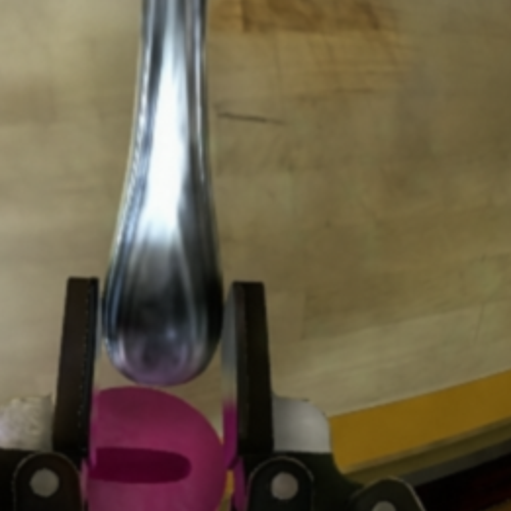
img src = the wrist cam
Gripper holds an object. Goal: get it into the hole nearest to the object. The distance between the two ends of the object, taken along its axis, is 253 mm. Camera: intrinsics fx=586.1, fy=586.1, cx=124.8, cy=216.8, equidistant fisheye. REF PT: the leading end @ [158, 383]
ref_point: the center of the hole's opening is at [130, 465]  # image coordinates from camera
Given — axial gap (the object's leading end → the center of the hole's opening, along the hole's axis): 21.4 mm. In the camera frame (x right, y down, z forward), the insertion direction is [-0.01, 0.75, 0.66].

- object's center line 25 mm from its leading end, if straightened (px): [164, 322]

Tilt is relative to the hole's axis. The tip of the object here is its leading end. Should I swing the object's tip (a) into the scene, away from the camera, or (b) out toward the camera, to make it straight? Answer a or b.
a
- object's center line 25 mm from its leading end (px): [163, 304]
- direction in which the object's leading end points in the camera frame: [-0.01, 0.89, 0.46]
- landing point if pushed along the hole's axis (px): [154, 423]

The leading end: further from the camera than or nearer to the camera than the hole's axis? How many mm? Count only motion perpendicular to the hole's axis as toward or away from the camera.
further, 13.5 mm

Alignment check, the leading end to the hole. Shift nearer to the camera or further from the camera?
nearer
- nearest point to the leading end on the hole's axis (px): [132, 428]
